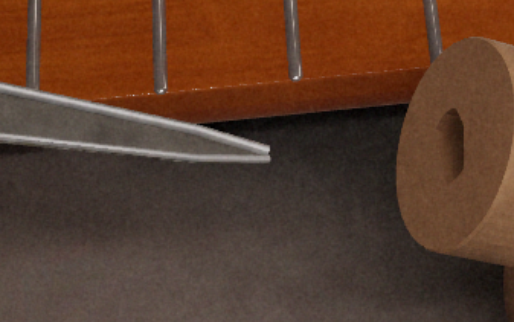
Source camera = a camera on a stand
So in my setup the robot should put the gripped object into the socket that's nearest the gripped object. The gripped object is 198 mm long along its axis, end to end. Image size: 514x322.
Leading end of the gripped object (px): (268, 154)
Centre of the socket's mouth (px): (452, 143)
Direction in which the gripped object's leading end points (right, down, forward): [0.87, 0.16, 0.46]
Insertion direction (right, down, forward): [0.85, 0.20, 0.50]
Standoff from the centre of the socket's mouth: 32.1 mm
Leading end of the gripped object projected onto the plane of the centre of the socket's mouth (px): (455, 194)

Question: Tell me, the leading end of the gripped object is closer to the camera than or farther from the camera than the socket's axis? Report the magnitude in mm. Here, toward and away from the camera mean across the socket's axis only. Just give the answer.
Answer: 4.0 mm closer

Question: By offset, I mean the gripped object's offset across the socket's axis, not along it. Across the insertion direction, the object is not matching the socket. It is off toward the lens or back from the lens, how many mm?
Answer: Toward the lens, 4.0 mm.

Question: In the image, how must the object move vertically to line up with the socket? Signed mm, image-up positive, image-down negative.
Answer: +7.6 mm

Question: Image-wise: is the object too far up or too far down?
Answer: Too far down

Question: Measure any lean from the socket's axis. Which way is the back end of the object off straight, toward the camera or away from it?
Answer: Away from the camera, by 2°.

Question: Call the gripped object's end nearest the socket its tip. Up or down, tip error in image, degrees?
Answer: Up 2°

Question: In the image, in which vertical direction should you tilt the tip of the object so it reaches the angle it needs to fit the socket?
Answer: Down
